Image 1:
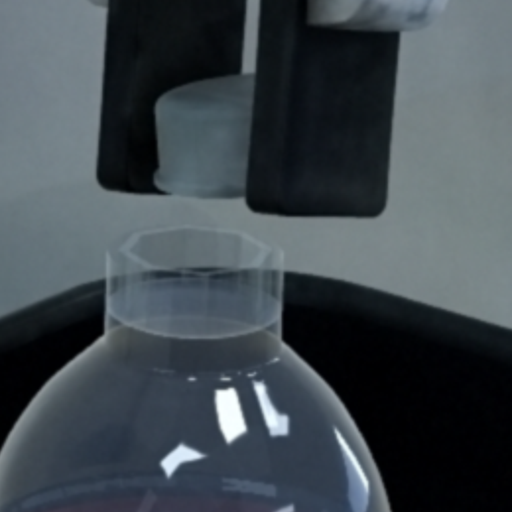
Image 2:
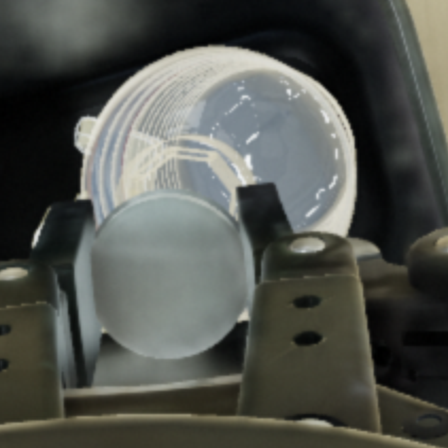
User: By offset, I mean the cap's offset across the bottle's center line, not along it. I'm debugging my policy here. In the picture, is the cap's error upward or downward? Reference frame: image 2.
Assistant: Downward
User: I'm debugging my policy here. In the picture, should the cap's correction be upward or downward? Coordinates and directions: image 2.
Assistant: Upward
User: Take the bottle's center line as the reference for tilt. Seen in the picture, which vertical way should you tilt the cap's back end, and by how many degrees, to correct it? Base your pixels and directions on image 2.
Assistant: Down, 3°
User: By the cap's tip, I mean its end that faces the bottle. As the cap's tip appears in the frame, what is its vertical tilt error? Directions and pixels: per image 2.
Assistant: Tip tilted down
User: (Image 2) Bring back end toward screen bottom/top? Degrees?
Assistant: Toward screen bottom, 3°
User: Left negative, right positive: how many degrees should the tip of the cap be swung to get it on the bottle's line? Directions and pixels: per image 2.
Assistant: 9°
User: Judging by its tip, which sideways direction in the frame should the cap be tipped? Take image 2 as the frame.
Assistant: Right
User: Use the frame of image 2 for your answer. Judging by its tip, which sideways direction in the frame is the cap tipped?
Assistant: Left
